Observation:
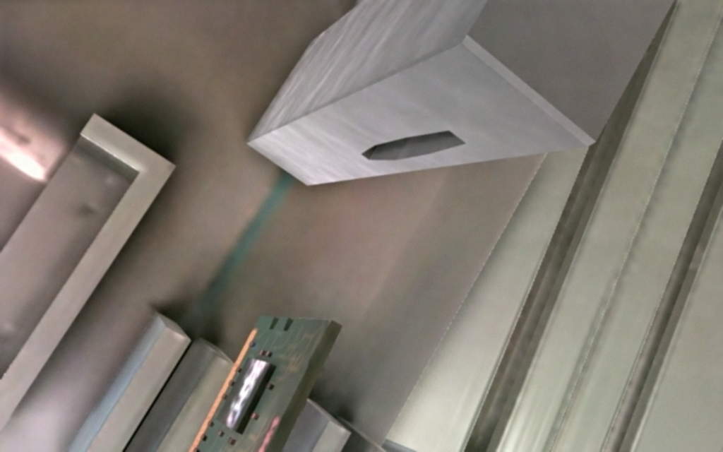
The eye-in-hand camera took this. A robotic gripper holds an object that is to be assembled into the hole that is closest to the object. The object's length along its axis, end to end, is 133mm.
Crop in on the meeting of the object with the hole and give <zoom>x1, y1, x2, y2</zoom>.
<zoom>210, 2, 660, 452</zoom>
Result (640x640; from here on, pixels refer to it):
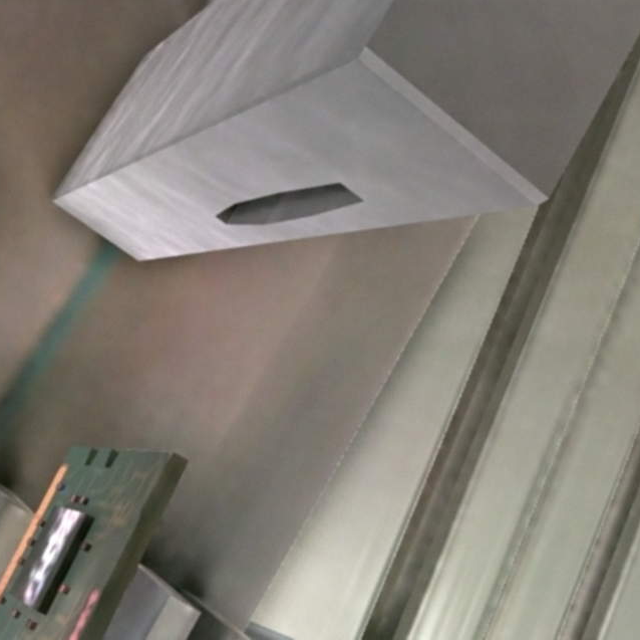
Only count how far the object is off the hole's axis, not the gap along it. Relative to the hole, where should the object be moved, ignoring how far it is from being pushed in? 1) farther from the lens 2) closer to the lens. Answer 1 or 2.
2
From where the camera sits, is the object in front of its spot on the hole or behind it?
behind
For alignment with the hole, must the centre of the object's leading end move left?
No
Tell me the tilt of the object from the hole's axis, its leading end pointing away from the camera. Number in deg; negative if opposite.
6
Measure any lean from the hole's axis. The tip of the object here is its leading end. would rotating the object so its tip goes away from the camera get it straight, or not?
no
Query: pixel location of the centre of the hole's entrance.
(277, 208)
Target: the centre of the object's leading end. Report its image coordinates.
(121, 451)
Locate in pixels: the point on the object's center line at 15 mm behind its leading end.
(47, 597)
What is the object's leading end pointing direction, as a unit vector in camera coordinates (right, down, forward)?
[0.43, -0.86, 0.28]
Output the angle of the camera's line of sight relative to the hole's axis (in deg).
73 degrees
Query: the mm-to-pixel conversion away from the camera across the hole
3.0
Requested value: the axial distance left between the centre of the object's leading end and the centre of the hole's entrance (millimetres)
27.6 mm
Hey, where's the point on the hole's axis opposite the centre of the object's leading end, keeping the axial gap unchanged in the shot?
(127, 454)
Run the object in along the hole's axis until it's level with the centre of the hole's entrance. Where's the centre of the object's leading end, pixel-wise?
(265, 215)
